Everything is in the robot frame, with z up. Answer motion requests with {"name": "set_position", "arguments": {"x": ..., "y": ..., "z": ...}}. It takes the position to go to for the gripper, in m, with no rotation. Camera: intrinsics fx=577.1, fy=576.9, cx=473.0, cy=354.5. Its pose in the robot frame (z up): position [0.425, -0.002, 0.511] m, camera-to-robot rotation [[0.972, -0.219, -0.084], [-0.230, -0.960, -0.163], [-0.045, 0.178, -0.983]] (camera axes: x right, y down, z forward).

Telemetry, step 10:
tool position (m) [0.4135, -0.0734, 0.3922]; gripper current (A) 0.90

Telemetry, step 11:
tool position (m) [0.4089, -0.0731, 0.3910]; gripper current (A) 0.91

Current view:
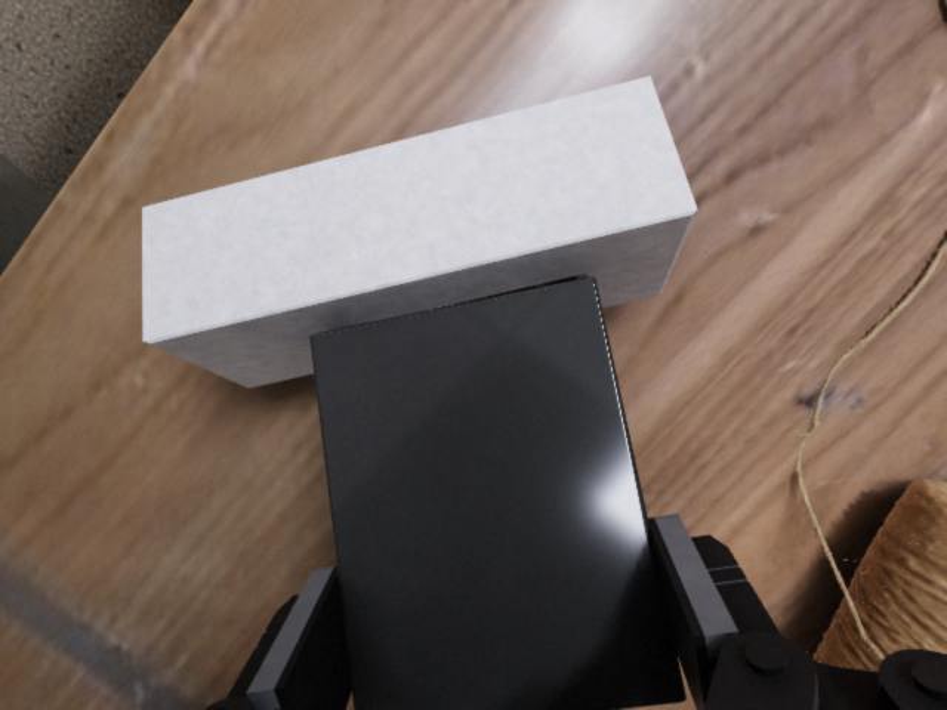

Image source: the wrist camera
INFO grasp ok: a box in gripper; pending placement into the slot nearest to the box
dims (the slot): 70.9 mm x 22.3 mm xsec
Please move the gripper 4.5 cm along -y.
{"name": "set_position", "arguments": {"x": 0.4089, "y": -0.1181, "z": 0.3910}}
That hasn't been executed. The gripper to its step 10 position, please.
{"name": "set_position", "arguments": {"x": 0.4135, "y": -0.0734, "z": 0.3922}}
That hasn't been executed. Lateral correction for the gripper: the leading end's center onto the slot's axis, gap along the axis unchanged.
{"name": "set_position", "arguments": {"x": 0.4074, "y": -0.0804, "z": 0.3769}}
